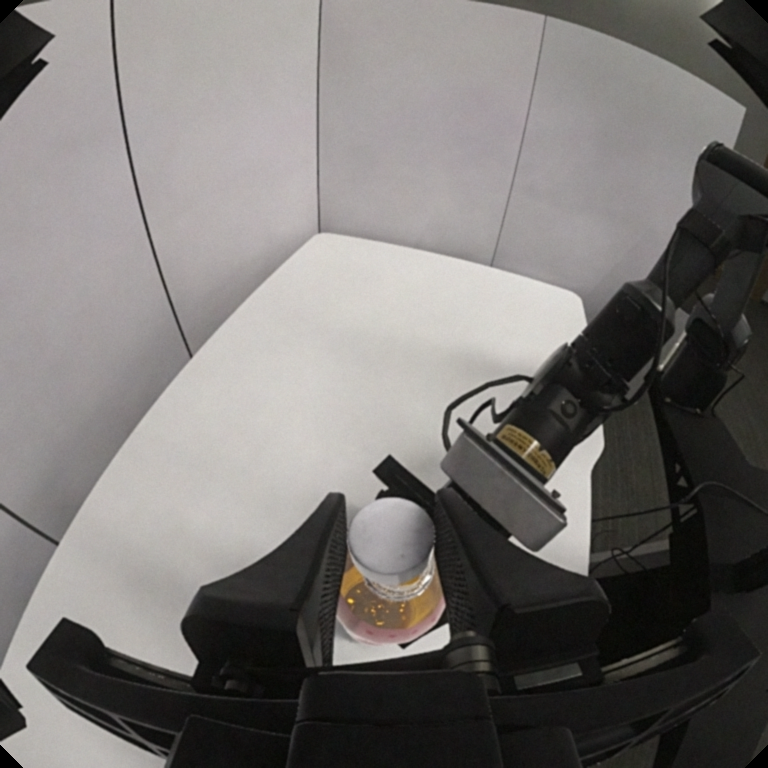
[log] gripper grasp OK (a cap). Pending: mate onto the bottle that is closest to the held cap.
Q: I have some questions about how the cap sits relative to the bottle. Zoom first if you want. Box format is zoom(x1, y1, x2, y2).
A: zoom(340, 470, 480, 610)
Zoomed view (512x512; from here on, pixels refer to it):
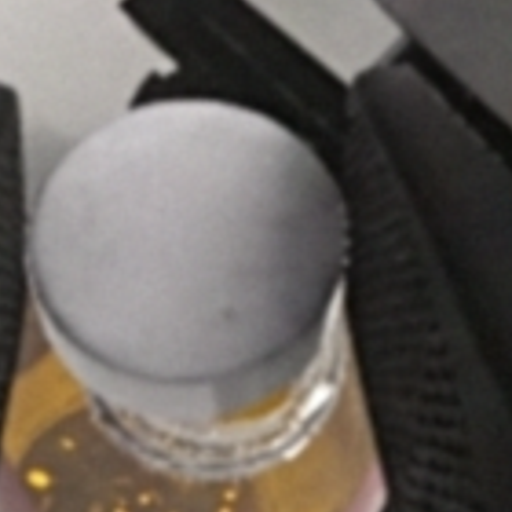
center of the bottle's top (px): (222,323)
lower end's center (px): (188,283)
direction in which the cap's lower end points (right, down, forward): [0.04, 0.76, 0.65]
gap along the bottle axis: 5 mm
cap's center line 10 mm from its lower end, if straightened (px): (197,254)
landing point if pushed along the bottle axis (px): (185,295)
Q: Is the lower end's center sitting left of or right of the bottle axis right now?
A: left
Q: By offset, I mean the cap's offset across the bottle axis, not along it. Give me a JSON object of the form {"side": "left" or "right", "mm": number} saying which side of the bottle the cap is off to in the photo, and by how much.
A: {"side": "left", "mm": 5}
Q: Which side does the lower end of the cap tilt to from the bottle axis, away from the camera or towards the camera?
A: towards
